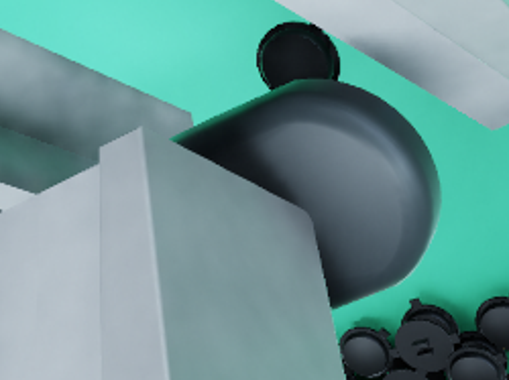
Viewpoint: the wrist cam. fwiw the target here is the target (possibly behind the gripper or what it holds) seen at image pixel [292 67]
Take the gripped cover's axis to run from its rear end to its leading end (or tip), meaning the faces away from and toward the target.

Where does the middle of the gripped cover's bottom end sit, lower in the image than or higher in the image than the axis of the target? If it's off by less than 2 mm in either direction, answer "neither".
neither

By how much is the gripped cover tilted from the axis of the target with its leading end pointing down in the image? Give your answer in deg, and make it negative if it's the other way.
0

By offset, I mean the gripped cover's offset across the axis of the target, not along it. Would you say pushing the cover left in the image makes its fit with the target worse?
No

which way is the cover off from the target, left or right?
right
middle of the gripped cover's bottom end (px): (227, 226)
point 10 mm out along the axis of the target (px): (268, 95)
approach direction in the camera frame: [0.39, -0.28, 0.88]
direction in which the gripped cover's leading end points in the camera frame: [0.42, -0.27, 0.87]
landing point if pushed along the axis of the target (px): (334, 82)
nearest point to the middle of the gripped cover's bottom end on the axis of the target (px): (175, 204)
